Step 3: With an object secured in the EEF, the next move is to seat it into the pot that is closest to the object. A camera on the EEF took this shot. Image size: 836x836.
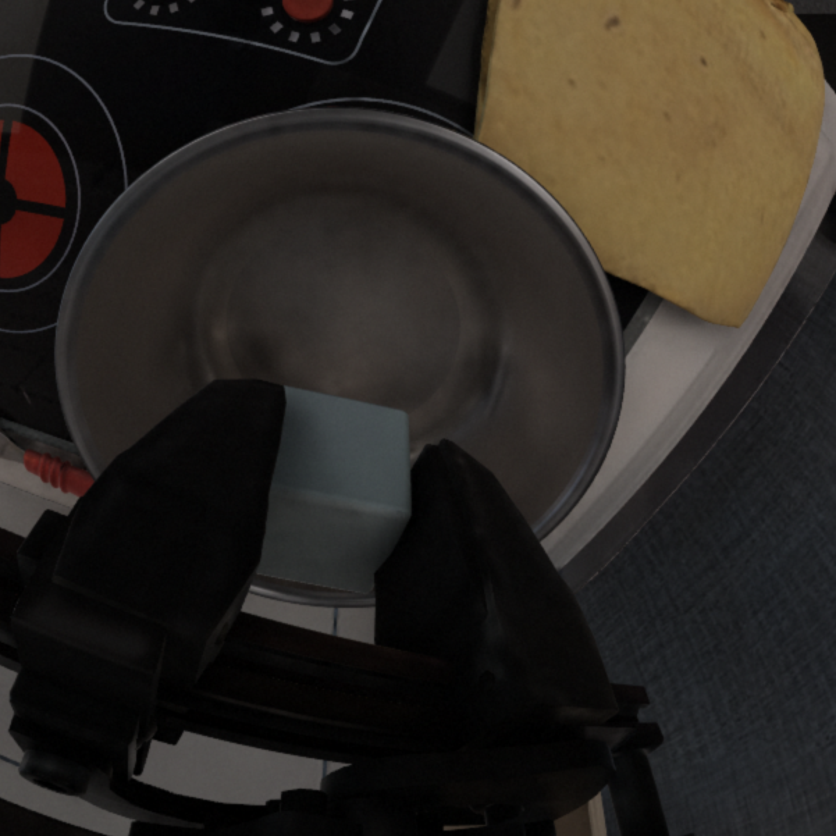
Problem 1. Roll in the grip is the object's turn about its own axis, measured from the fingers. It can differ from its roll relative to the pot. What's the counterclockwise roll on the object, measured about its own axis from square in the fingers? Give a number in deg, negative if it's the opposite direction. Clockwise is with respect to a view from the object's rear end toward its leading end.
+10
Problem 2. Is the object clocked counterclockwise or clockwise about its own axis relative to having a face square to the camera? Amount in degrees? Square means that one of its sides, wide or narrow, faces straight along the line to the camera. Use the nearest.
5° clockwise
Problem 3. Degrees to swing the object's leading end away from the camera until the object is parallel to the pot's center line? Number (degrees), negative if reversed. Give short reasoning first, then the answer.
Leading end at (331, 443)
20 mm back along its center line: (319, 527)
If it were straight, that would be at (323, 518)
The difference has a component of 9.7 px farther from the camera
At about 4.28 px/mm, that's 9.7 / 4.28 = 2.3 mm
Its rear end leans asin(2.3 / 20) = 7° that way, so its leading end points closer to the camera
So: +7
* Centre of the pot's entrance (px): (333, 434)
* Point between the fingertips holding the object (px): (335, 464)
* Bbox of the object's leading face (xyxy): [263, 380, 410, 496]
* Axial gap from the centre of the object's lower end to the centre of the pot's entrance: 2.7 mm
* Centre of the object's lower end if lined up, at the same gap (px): (333, 443)
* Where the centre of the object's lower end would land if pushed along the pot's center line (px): (331, 435)
